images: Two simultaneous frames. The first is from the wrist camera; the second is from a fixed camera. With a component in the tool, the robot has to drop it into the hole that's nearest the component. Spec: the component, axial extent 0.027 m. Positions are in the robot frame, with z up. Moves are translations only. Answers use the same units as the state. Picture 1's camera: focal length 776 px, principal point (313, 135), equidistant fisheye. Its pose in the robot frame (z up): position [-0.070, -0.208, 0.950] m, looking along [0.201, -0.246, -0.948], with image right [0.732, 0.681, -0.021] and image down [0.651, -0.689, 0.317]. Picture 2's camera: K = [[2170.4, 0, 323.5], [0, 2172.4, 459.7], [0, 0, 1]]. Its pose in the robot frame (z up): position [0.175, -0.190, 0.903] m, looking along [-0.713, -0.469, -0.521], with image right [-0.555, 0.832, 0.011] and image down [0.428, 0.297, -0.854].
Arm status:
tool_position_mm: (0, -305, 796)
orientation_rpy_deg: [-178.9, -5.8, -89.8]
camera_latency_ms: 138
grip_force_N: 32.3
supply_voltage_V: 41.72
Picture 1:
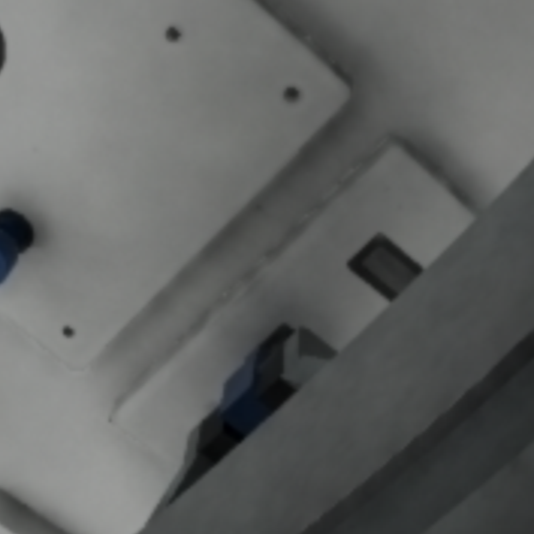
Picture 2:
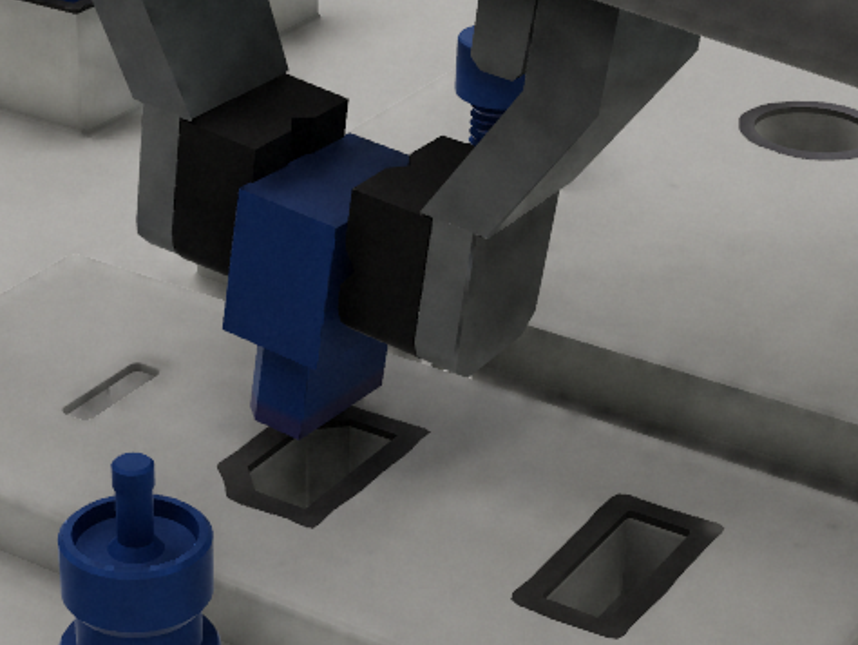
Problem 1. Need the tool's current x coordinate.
0

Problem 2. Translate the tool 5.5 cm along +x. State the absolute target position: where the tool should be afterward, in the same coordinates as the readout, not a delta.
(55, -305, 796)

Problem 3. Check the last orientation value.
[-178.9, -5.8, -89.8]

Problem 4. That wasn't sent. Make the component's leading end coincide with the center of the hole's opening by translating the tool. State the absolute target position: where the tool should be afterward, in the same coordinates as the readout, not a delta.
(5, -301, 792)
